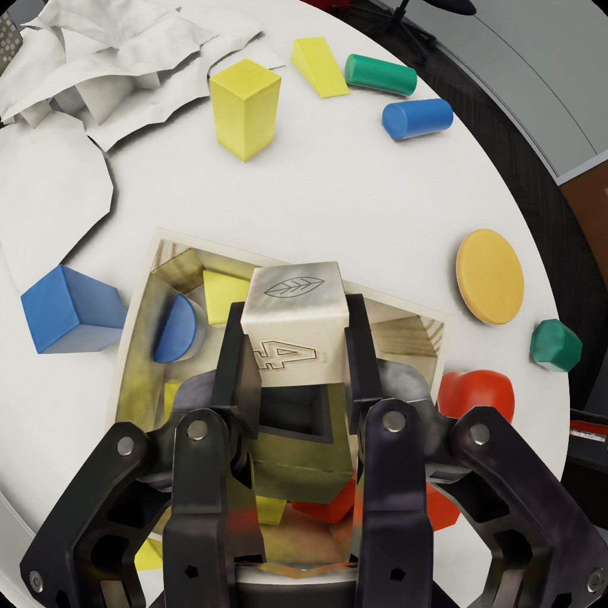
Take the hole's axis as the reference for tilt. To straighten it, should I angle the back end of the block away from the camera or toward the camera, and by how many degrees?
Away from the camera, 15 degrees
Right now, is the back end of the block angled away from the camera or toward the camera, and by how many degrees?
Toward the camera, 15 degrees
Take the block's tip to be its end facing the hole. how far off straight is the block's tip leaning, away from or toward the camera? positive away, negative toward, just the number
+15°
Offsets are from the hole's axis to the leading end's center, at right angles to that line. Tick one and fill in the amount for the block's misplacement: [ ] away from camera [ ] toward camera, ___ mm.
Toward camera, 1.5 mm
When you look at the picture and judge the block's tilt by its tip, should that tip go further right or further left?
The tip should go further left.
